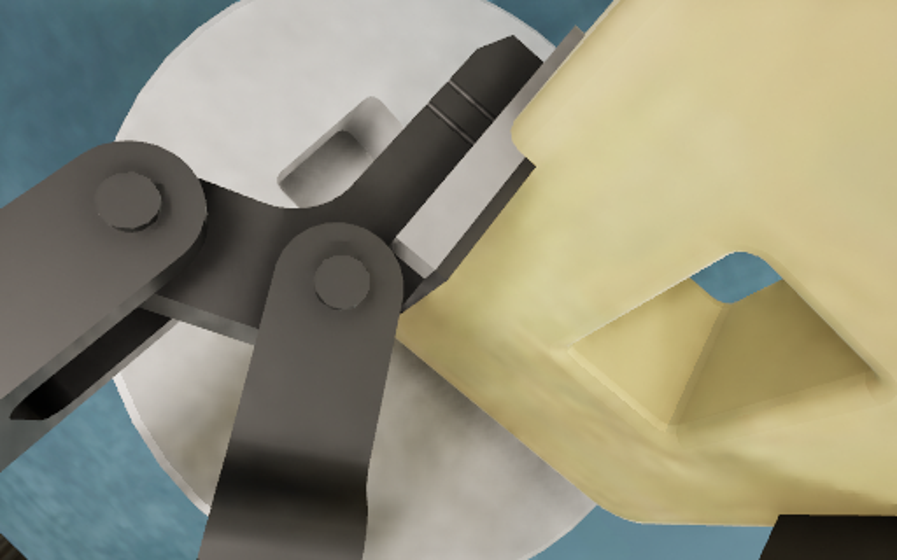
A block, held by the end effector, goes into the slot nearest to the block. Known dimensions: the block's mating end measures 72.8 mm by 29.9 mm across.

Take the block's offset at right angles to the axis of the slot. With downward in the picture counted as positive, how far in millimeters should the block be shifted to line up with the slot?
-24.6 mm
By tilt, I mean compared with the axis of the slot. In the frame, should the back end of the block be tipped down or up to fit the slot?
down
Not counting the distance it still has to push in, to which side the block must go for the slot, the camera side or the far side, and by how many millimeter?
To the camera side, 10.3 mm.
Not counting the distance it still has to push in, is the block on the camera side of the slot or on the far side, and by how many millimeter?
On the far side, 10.3 mm.
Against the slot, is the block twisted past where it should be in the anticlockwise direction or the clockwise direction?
anticlockwise
